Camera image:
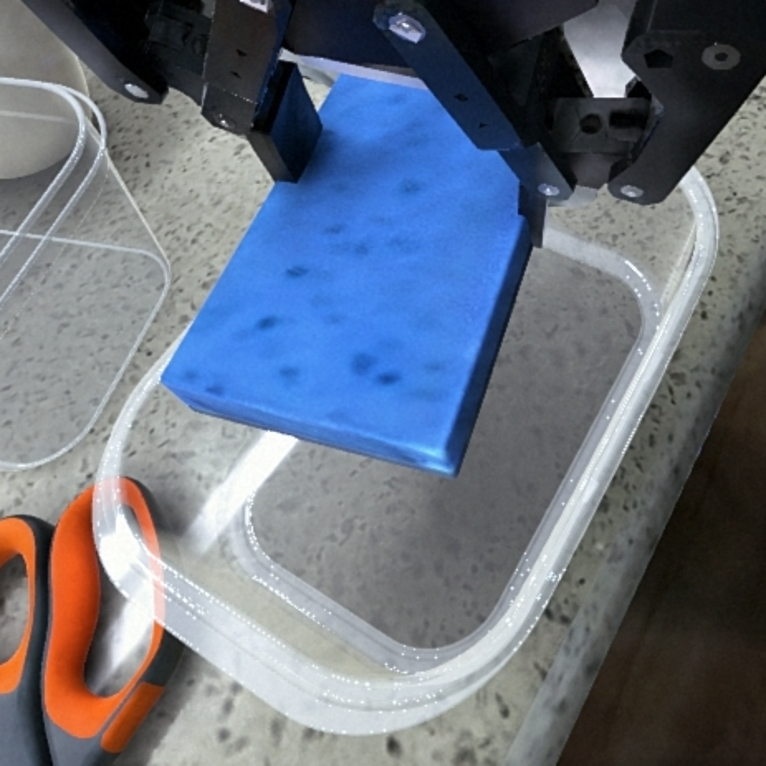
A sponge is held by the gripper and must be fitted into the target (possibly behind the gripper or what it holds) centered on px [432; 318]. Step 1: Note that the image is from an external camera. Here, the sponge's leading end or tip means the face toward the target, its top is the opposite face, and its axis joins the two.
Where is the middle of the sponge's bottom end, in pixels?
x=398, y=266
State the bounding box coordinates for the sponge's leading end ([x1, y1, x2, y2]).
[192, 114, 566, 482]
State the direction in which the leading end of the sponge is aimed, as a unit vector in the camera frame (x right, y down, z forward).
[0.06, 0.54, 0.84]
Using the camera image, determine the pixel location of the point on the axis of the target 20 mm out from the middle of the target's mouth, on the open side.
x=420, y=280
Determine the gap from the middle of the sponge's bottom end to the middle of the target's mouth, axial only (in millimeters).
12 mm
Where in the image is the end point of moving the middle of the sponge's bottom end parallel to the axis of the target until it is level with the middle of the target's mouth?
x=406, y=289
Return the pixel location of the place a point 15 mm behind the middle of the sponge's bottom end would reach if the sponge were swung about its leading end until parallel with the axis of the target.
x=387, y=234
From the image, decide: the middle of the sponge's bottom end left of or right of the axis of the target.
Left
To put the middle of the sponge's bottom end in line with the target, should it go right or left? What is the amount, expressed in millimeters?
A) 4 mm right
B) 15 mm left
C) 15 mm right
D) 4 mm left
A
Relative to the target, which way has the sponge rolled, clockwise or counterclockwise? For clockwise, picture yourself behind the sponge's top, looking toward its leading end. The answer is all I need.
Counterclockwise
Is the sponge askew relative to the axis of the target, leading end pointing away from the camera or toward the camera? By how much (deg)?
Away, 1°
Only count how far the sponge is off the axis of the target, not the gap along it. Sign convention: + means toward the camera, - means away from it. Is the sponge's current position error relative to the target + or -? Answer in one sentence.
The error is -.
